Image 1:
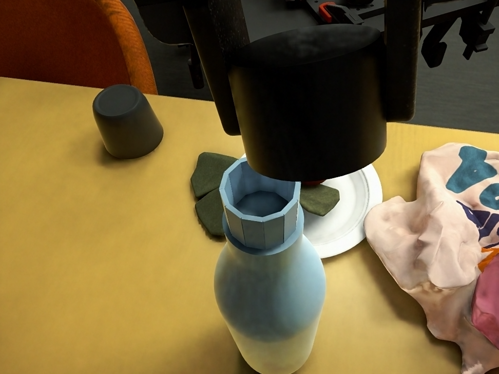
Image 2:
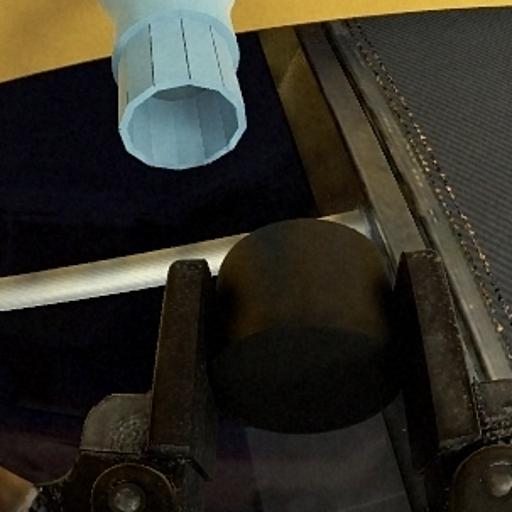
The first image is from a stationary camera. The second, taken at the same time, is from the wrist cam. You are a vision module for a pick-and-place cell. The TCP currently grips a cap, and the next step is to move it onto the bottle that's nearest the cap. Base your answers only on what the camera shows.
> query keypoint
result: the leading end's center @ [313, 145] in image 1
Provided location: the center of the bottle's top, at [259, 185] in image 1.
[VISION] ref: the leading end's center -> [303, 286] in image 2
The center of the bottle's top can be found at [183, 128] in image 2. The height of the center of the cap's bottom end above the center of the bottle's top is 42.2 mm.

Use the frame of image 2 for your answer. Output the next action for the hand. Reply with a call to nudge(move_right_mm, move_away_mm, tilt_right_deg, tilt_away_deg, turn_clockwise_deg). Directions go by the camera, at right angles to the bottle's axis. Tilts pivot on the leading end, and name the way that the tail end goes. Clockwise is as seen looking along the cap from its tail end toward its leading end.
nudge(-18.9, -12.2, 11, 23, 0)
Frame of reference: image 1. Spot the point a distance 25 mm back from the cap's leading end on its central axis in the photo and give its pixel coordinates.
[304, 52]
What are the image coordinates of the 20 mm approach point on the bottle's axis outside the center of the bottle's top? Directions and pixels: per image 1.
[257, 154]
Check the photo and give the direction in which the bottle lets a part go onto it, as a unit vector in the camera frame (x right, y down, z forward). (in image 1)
[0.07, 0.55, 0.84]
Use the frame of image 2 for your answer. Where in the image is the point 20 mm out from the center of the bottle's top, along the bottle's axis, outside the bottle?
[193, 193]
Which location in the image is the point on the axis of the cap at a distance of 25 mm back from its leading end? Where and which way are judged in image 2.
[307, 380]
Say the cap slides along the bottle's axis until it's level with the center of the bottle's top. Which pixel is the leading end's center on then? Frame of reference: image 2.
[262, 143]
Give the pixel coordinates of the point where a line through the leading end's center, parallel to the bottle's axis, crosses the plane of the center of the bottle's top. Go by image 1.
[305, 218]
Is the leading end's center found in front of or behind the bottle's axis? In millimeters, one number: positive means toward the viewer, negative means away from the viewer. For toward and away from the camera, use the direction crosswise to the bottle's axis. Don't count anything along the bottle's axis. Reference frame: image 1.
+14.4
